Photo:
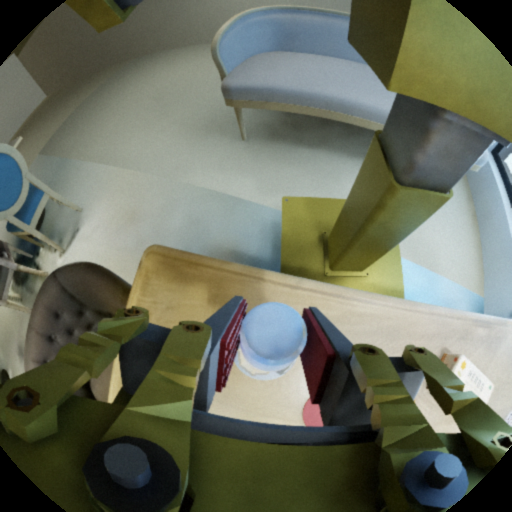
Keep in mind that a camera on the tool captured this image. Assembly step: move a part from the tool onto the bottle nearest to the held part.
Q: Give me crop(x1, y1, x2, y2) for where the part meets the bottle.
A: crop(200, 280, 330, 410)
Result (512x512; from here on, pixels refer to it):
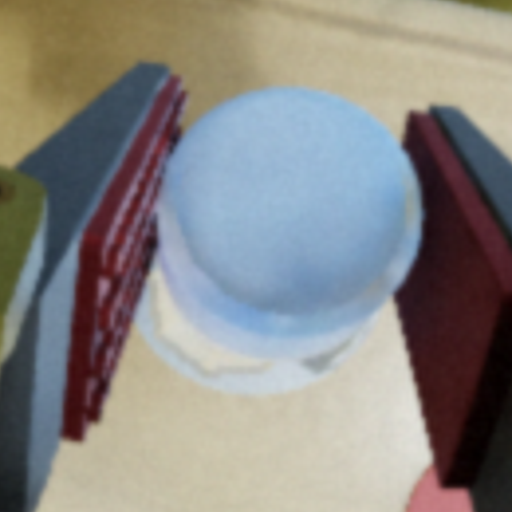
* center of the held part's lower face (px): [276, 249]
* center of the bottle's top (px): [227, 300]
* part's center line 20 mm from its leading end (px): [291, 208]
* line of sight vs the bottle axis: 10°
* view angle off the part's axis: 15°
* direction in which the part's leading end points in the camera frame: [-0.03, 0.60, 0.80]
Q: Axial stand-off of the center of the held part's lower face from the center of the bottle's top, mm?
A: Unclear from nearly end-on: probably 6 to 21 mm. A side view would help.
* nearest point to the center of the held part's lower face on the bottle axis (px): [215, 317]
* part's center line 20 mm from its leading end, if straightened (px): [269, 263]
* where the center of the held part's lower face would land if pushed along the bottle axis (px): [280, 241]
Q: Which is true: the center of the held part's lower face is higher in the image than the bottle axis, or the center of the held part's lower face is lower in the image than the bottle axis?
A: higher
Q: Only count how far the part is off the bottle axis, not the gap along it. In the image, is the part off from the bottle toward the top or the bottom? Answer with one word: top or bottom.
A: top
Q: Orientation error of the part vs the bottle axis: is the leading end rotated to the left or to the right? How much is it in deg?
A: left, 7°
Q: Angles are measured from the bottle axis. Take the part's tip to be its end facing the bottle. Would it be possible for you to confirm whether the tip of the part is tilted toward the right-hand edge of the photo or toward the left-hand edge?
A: It is tilted toward the left-hand edge.
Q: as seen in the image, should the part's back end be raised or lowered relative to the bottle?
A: it should be lowered.
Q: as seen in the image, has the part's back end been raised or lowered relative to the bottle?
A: it's been raised.
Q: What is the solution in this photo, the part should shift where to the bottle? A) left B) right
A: A
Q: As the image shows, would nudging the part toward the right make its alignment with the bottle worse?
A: Yes
